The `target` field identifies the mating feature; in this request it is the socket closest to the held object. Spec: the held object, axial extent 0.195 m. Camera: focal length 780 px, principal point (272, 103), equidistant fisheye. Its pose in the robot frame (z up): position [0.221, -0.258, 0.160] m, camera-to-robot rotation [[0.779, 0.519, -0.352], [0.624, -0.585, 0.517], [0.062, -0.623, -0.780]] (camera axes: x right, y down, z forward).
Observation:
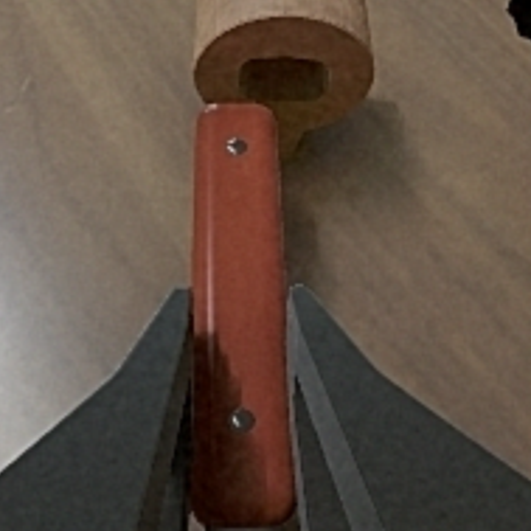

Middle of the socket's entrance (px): (283, 79)
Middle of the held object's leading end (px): (235, 112)
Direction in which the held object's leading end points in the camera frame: [-0.04, -0.75, 0.67]
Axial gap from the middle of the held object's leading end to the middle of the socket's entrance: 6.4 mm
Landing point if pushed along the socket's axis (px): (236, 89)
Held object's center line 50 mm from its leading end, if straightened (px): (233, 329)

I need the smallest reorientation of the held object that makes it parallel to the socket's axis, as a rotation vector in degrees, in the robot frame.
[3, 2, -1]

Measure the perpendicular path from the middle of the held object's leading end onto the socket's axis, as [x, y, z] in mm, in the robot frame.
[7.9, 6.6, 3.8]

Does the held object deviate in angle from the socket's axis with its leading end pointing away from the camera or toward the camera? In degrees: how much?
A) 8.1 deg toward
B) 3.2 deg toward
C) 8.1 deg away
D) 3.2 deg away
D

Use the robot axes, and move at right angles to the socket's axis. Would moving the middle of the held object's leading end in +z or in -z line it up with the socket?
+z

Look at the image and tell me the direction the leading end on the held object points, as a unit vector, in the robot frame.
[-0.65, 0.76, -0.06]
